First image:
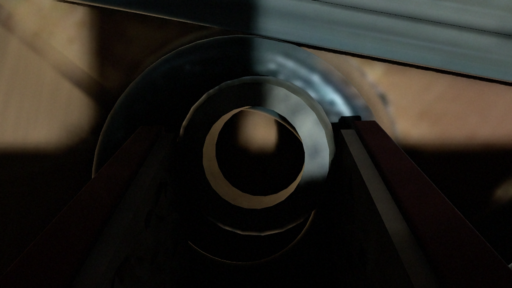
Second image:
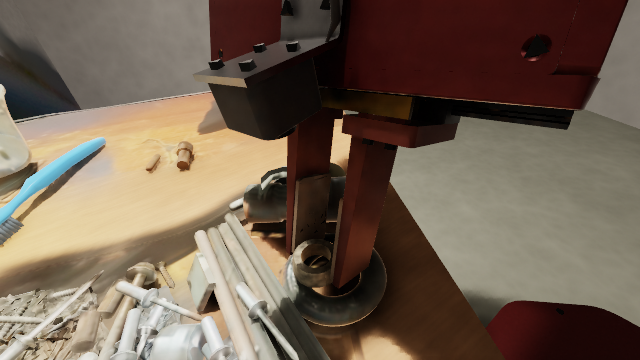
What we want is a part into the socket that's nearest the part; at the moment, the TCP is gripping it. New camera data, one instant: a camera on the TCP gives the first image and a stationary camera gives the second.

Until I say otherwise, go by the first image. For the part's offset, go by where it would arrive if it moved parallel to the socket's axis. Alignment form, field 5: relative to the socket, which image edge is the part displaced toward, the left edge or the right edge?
Right edge
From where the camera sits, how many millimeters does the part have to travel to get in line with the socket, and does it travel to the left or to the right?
4.2 mm, to the left
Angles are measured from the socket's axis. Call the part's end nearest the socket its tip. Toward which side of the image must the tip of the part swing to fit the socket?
Left
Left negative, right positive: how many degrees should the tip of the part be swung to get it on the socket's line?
-2.4°
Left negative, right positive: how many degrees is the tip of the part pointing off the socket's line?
2.4°
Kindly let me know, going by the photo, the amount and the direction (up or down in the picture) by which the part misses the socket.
Up, 6.8 mm
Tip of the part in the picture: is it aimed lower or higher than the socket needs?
higher
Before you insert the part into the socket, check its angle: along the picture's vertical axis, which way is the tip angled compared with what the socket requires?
Up
